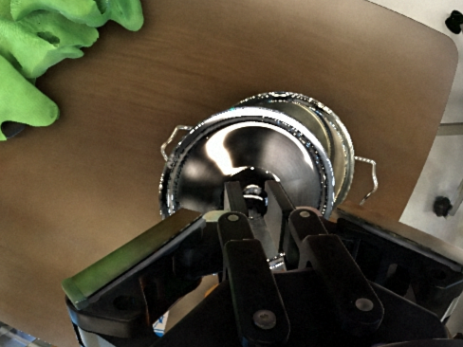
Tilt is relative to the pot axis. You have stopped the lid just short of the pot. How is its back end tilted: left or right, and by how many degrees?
Right, 9°

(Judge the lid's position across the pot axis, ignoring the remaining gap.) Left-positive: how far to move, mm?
-18.3 mm

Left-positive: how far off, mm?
18.3 mm

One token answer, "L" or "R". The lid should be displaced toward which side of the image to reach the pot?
R

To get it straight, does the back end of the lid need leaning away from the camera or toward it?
Away from the camera

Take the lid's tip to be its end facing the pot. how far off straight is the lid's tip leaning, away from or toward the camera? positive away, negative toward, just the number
+11°

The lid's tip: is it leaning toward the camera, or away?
away
